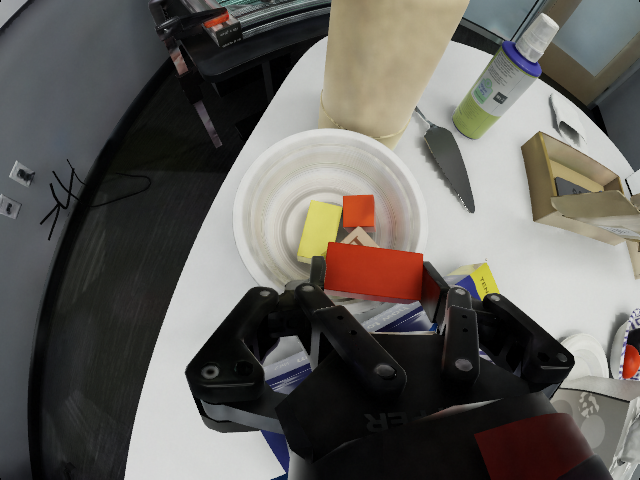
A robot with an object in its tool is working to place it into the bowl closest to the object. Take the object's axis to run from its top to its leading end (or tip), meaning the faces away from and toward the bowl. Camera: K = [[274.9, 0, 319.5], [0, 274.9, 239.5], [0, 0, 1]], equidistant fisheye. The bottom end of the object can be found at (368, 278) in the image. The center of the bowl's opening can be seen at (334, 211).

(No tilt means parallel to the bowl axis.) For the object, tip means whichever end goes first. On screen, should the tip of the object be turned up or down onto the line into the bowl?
up

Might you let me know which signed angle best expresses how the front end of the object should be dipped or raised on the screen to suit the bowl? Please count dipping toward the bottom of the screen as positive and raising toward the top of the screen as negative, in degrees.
-5.5°

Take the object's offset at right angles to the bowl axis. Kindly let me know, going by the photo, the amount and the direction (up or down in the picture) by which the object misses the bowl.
Down, 52.7 mm

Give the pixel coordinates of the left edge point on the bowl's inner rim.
(242, 210)

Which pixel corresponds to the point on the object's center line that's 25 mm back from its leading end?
(374, 270)

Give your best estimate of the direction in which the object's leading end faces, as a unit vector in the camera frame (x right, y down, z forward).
[0.04, 0.33, 0.94]

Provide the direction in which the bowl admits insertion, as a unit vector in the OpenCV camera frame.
[-0.06, 0.24, 0.97]

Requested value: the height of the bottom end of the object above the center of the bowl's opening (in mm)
14.6 mm

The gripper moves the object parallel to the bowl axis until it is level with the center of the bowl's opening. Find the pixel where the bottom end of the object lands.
(364, 281)

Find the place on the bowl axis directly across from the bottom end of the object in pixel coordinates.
(336, 204)

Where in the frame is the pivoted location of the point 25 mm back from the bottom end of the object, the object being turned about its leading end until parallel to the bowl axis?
(378, 274)

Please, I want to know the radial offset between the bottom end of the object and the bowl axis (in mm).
56.8 mm
